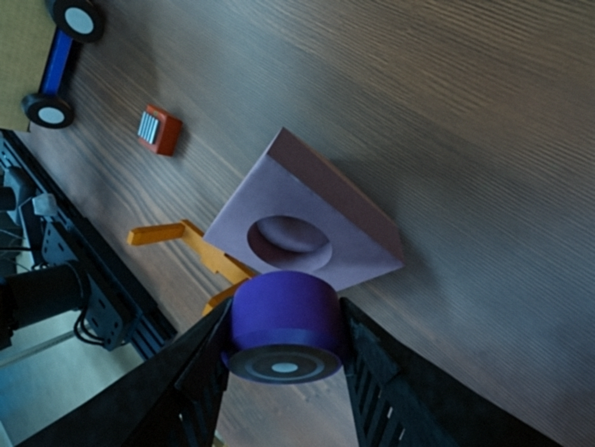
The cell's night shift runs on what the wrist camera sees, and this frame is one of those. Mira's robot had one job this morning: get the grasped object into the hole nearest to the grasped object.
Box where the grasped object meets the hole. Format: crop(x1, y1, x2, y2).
crop(170, 120, 440, 390)
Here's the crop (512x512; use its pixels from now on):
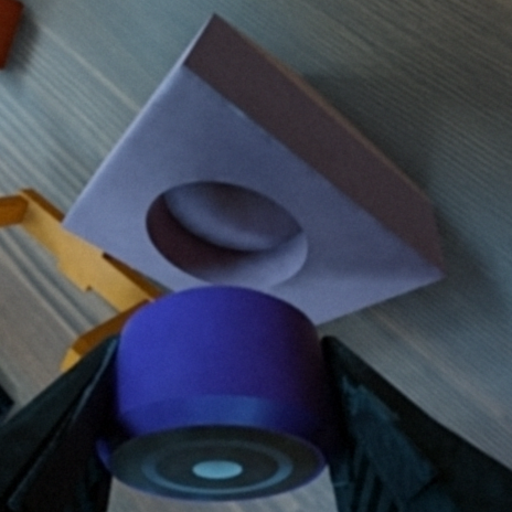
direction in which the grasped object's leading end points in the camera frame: [-0.02, -0.62, 0.78]
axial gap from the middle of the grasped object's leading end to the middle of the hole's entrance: 28.8 mm
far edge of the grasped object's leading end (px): (210, 382)
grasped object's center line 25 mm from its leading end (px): (217, 457)
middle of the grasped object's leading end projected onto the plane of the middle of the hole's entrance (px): (242, 245)
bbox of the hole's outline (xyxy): [145, 181, 307, 288]
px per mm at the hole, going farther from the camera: 2.1
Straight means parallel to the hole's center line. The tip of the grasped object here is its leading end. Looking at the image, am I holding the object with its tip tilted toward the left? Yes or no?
Yes
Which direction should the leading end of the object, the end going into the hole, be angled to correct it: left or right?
right
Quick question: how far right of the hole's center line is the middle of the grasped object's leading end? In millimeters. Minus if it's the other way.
5.3
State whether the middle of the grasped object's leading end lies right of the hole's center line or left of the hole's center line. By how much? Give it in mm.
right, 5.3 mm
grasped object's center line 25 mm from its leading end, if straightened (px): (193, 459)
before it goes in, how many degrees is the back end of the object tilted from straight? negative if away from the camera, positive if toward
+8°
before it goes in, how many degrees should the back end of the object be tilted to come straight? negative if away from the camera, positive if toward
-8°
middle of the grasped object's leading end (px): (221, 338)
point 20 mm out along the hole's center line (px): (208, 302)
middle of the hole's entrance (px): (224, 242)
